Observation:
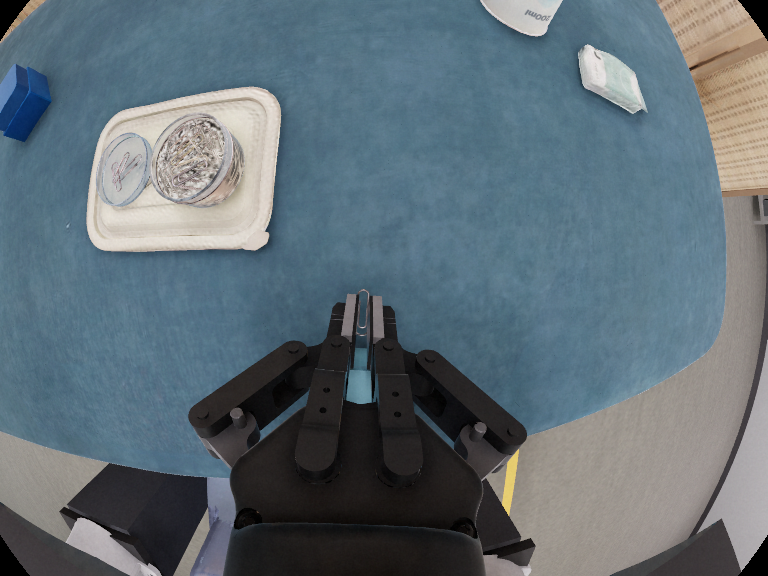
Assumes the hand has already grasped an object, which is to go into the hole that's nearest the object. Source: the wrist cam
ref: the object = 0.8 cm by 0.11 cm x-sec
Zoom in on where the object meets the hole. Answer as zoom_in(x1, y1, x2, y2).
zoom_in(280, 280, 410, 410)
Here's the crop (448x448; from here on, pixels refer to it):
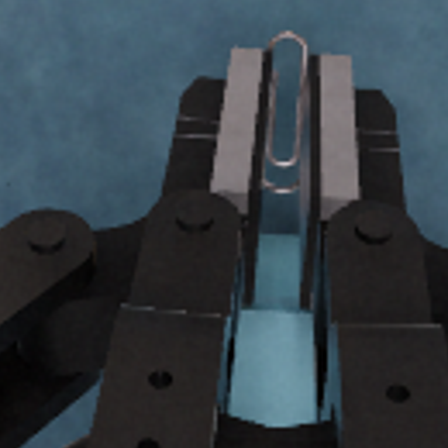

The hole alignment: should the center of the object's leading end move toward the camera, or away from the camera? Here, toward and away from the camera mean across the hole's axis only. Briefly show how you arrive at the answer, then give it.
Leading end at [280, 193], hole at [273, 300]
Gap along the axis ≈ 18.0 mm
Pushed straight in, it lands at [274, 291]
Its miss has a component of 8.7 px away from the camera
Scale that way ≈ 1.94 px/mm
Offset = 8.7 / 1.94 = 4.5 mm
So: Toward

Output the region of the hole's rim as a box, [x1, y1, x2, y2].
[241, 295, 305, 305]
